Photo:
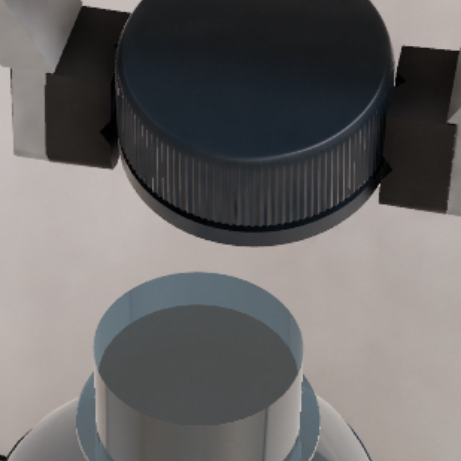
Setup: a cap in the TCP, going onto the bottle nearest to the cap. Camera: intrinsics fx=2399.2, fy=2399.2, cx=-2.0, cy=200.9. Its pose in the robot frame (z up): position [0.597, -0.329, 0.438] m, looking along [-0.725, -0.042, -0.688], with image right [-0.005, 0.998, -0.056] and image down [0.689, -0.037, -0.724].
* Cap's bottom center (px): [254, 135]
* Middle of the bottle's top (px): [198, 346]
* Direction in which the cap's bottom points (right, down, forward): [0.09, 0.59, 0.80]
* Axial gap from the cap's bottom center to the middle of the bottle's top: 42.7 mm
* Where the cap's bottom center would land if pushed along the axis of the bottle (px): [249, 338]
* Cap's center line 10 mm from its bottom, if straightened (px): [255, 82]
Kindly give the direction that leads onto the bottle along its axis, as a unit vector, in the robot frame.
[0.00, 0.00, -1.00]
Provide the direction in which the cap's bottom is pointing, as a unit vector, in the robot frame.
[-0.18, 0.03, -0.98]
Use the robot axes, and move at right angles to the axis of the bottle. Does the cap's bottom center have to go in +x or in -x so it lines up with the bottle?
+x
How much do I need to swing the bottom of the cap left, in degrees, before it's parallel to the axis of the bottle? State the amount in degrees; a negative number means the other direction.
1
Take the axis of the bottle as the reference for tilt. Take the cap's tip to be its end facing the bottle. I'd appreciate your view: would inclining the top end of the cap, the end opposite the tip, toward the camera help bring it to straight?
No
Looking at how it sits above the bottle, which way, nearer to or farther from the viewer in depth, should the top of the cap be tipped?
Away from the viewer
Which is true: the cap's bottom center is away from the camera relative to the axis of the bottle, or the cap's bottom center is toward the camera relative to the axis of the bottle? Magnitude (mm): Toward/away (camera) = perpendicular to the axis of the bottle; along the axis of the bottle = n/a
Away, 1.8 mm
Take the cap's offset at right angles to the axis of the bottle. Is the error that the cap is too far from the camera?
Yes
